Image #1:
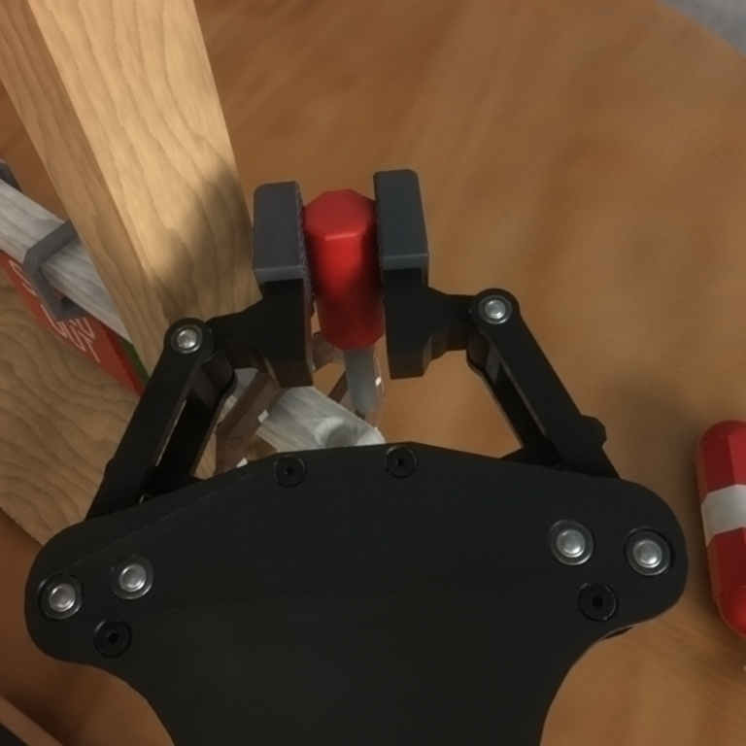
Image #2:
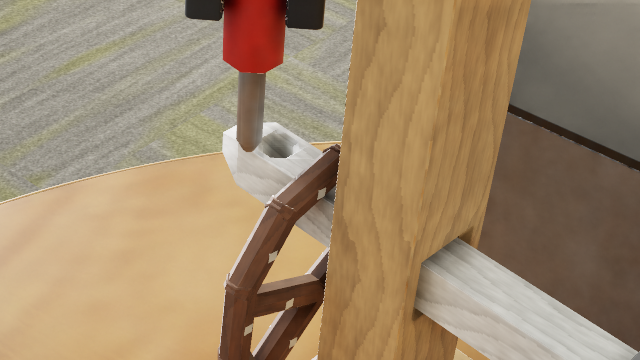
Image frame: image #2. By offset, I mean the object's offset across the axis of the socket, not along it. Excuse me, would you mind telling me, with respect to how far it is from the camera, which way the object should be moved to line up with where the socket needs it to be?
Farther from the camera
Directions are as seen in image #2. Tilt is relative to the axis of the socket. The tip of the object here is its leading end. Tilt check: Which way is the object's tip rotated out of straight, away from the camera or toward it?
The tip is rotated 4° away from the camera.
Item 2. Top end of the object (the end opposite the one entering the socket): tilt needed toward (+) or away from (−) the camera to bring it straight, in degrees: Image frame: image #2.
-4°
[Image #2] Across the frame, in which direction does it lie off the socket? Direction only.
left
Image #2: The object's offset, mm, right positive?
-6.9 mm
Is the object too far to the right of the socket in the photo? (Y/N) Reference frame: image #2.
N
